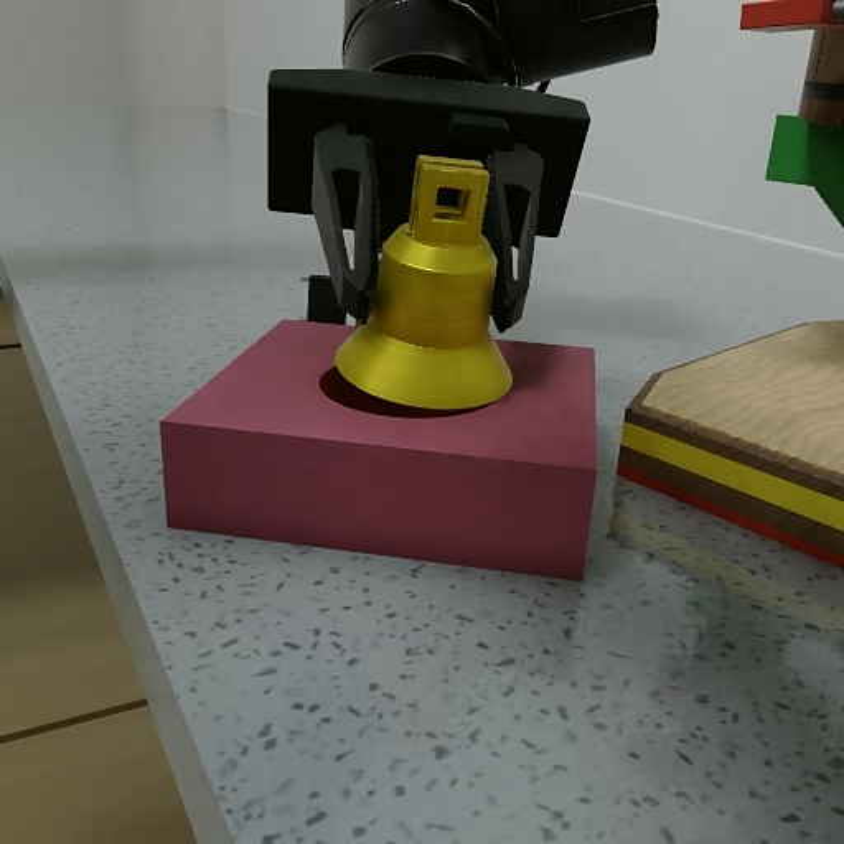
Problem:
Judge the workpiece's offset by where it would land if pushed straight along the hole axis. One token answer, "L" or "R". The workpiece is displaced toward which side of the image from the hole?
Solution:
R
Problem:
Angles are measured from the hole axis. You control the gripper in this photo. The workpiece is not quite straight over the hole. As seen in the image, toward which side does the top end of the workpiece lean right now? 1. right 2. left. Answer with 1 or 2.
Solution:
1
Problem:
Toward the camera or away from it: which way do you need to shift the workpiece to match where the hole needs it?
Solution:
Toward
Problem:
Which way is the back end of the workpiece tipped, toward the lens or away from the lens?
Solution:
Toward the lens
